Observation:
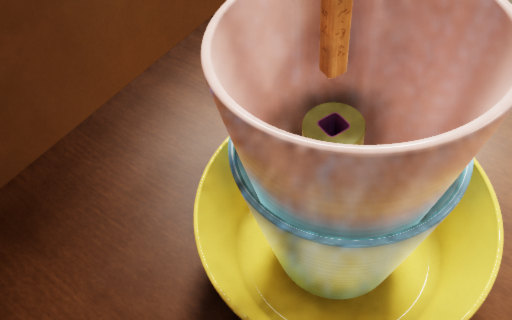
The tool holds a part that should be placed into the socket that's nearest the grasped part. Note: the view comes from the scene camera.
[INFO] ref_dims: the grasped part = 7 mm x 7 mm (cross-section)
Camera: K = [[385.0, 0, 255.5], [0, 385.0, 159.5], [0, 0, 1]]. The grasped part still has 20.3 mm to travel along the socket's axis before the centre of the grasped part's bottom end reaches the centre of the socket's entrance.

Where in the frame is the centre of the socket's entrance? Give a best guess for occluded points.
(333, 124)
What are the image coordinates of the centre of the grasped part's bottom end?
(332, 70)
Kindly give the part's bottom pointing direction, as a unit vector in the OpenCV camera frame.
[0.12, 0.60, 0.79]
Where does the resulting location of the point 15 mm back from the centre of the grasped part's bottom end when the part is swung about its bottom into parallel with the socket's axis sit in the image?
(334, 29)
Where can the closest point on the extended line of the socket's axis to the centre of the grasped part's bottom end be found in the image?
(336, 80)
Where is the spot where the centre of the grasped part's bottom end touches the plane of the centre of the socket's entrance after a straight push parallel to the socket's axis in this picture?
(330, 114)
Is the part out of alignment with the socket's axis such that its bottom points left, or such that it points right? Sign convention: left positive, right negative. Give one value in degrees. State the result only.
0
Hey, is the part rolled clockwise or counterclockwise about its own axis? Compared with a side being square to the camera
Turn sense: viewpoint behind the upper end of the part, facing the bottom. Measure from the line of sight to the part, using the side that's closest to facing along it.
counterclockwise
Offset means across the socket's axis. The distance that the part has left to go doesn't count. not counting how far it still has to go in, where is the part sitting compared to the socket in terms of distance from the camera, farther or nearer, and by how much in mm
farther, 4.6 mm
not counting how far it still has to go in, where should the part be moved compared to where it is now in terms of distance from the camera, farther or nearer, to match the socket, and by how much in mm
nearer, 4.6 mm
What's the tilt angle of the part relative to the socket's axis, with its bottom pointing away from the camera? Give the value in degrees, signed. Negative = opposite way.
0
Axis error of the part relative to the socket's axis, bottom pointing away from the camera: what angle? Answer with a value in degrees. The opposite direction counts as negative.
0
